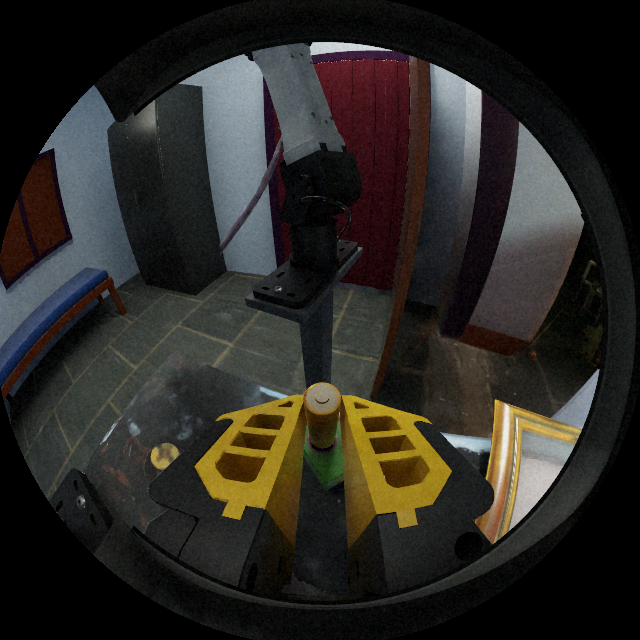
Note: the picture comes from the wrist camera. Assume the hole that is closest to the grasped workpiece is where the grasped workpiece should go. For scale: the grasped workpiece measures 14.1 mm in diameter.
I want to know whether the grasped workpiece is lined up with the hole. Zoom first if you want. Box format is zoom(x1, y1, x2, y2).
zoom(270, 350, 380, 460)
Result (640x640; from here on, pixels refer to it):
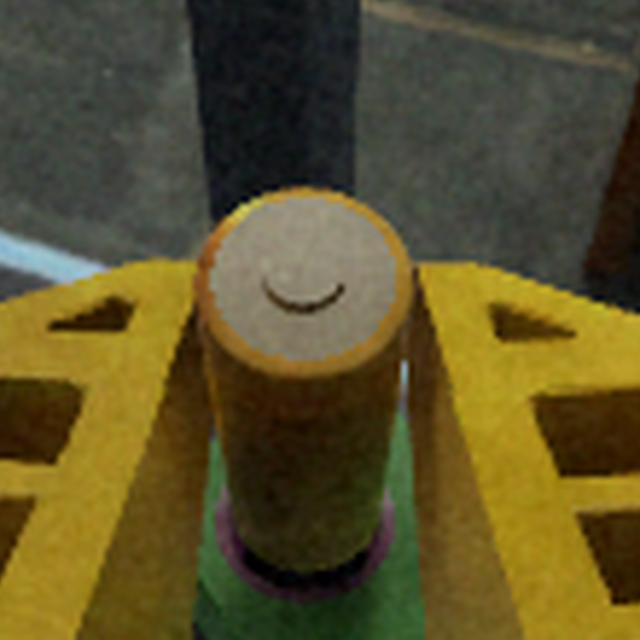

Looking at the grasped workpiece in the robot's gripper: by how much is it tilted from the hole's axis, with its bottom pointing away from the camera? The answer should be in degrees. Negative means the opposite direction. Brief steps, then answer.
If it were straight, the grasped workpiece would be seen about 21° from end-on
It's seen about 17° from end-on
Its top leans 21 - 17 = 4° towards the camera, so its bottom points away from the camera
Answer: 4
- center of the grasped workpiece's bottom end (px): [306, 504]
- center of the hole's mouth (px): [304, 520]
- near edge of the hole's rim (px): [305, 591]
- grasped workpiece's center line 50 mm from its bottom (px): [303, 269]
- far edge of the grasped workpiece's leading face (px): [305, 438]
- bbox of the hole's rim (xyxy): [227, 452, 381, 590]
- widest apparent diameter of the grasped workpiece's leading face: 148 px
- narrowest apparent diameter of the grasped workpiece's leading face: 134 px
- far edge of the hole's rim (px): [303, 451]
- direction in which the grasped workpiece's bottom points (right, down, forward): [0.01, 0.73, 0.68]
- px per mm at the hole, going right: 10.2
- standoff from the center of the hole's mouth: 4.1 mm
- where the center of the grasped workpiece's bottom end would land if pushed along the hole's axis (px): [307, 519]
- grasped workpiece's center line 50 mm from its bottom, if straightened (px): [303, 232]
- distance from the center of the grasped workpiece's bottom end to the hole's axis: 0.3 mm
